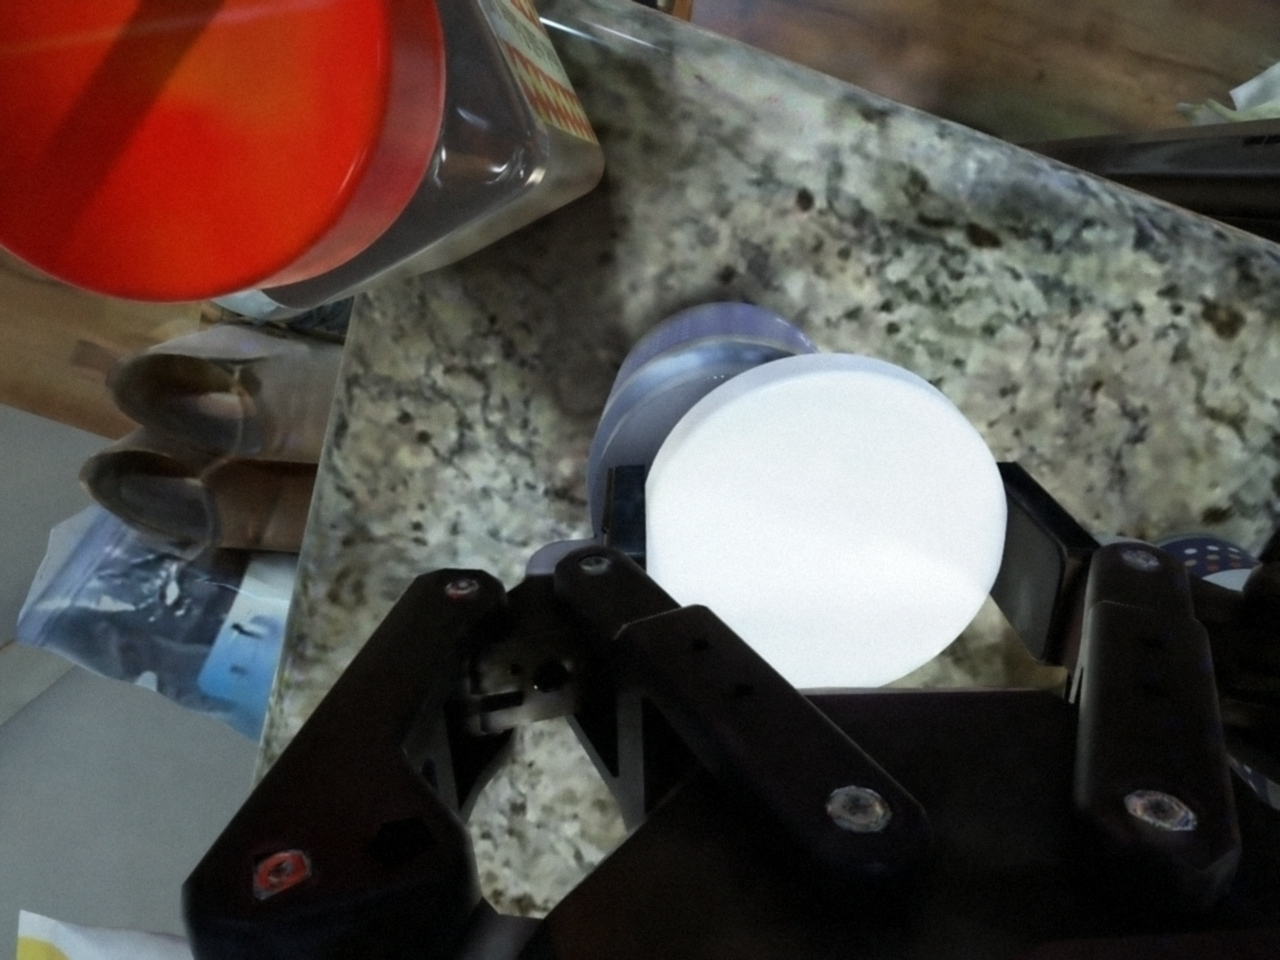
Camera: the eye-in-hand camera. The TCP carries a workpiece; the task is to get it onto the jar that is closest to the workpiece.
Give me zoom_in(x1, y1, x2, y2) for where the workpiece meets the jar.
zoom_in(310, 170, 1100, 960)
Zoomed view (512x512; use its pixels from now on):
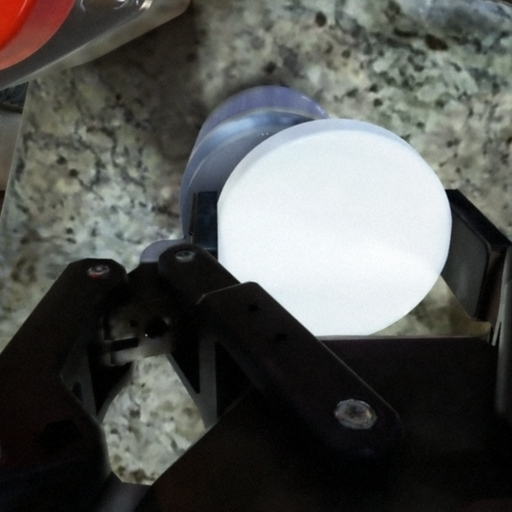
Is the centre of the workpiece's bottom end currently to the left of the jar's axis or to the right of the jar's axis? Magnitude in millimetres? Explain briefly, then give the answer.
Leading end at [325, 228], jar at [273, 223]
Gap along the axis ≈ 10.4 mm
Pushed straight on, it lands at [320, 215]
Its miss has a component of 47.3 px to the right
Scale that way ≈ 3.23 px/mm
Offset = 47.3 / 3.23 = 14.6 mm
Answer: right, 14.6 mm
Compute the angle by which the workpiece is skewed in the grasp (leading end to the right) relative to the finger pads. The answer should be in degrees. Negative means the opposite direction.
0
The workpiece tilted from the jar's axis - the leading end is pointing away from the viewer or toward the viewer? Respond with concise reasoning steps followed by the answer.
If it were straight, the workpiece would be seen about 24° from end-on
It's seen about 27° from end-on
Its back end leans 27 - 24 = 3° away from the viewer, so its leading end points toward the viewer
Answer: toward
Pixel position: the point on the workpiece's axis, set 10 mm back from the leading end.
[331, 243]
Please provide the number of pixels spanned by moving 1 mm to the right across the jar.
3.2
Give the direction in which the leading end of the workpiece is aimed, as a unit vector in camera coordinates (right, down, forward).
[0.02, -0.38, 0.93]
